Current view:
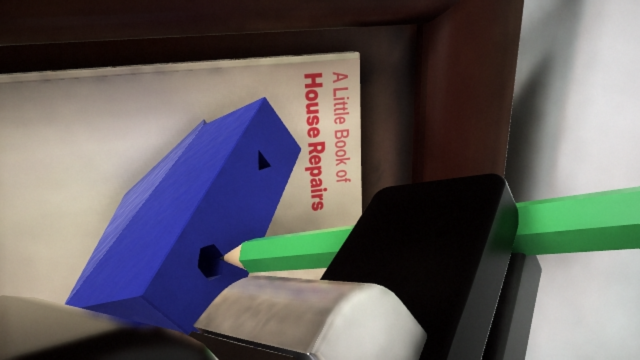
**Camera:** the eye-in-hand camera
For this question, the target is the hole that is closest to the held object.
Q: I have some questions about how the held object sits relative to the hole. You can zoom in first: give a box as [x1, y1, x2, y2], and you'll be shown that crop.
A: [140, 210, 280, 350]
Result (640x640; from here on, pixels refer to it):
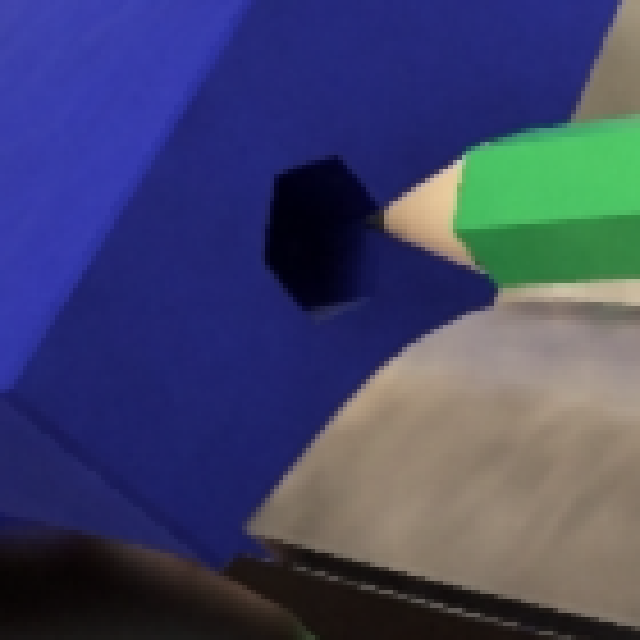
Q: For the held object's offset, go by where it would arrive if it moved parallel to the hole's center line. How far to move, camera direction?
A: 2 mm toward the camera.
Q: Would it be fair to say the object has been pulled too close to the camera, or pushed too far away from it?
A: pushed
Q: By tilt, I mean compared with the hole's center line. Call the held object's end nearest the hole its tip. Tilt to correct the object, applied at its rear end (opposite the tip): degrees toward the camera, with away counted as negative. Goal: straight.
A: -8°
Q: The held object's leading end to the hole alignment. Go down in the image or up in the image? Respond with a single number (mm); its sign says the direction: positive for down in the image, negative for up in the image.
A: 0
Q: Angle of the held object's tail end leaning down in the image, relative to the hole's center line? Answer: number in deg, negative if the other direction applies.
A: 5
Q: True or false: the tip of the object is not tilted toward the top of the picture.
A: False
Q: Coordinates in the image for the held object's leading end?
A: (367, 222)
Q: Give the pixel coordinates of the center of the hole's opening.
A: (326, 237)
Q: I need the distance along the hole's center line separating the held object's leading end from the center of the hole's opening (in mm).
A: 1
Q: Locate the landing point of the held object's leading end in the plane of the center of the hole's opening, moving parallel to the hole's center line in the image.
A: (350, 226)
